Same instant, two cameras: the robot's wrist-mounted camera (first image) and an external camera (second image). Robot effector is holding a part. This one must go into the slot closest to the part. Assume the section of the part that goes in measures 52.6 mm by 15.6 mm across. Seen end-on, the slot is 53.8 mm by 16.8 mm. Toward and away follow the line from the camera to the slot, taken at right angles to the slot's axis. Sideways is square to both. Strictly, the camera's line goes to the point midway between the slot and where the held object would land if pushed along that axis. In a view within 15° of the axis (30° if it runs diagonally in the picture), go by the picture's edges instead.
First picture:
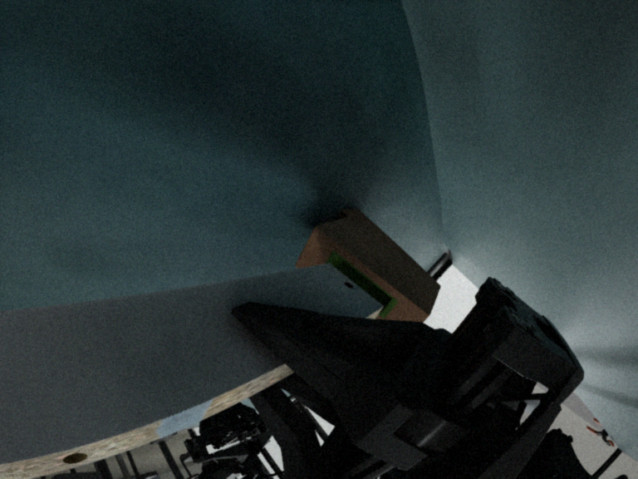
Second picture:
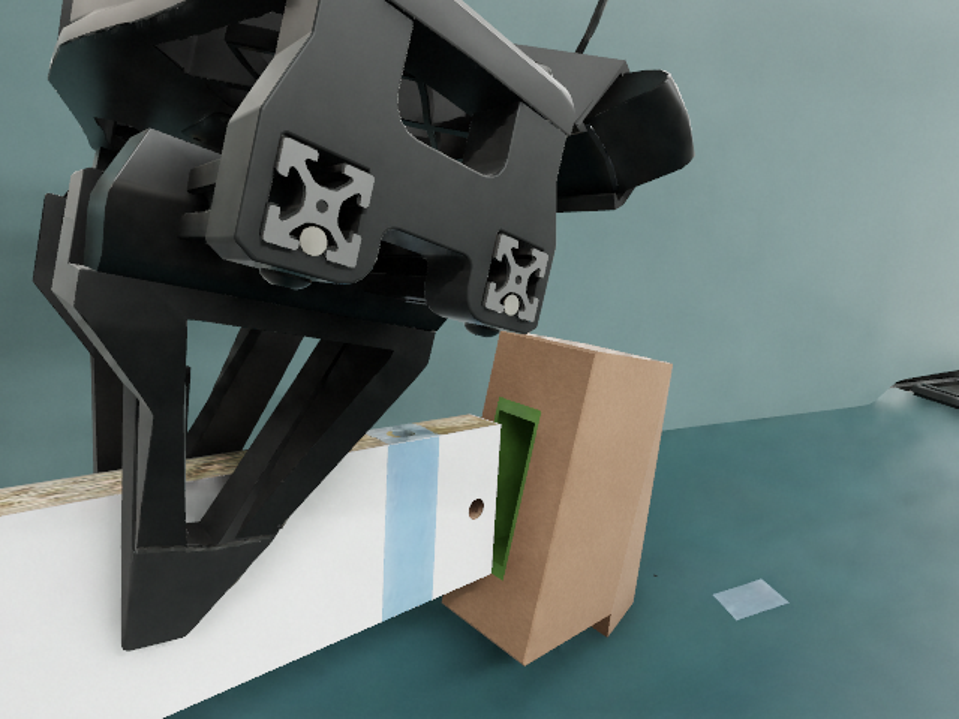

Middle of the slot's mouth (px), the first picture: (358, 284)
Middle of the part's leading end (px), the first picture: (350, 292)
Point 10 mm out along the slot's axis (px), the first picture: (353, 289)
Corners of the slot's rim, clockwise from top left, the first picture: (337, 255), (392, 298), (380, 313), (327, 271)
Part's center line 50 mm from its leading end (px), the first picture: (309, 308)
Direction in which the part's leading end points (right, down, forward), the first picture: [0.58, -0.03, 0.82]
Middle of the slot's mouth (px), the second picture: (501, 487)
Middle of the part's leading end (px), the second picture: (480, 492)
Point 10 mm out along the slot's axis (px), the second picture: (483, 490)
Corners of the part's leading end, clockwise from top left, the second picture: (470, 414), (501, 424), (491, 573), (462, 554)
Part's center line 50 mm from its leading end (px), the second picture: (350, 531)
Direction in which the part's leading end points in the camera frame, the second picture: [0.74, -0.05, 0.67]
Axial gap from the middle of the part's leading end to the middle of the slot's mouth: 13.2 mm
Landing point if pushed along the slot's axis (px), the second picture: (504, 488)
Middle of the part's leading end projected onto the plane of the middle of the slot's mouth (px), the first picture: (357, 286)
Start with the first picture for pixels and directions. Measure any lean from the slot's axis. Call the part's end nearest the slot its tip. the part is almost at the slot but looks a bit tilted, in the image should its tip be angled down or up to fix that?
its tip should be angled up.
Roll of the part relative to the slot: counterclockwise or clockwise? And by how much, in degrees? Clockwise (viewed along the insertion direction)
Counterclockwise, 4.3 degrees
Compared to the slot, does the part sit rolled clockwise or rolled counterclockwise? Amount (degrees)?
Counterclockwise, 4.3 degrees
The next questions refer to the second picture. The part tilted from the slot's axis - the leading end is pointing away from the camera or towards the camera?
Towards
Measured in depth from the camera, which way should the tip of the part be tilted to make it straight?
Away from the camera
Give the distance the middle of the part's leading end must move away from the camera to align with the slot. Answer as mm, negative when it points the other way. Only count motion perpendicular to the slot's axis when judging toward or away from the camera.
1.5
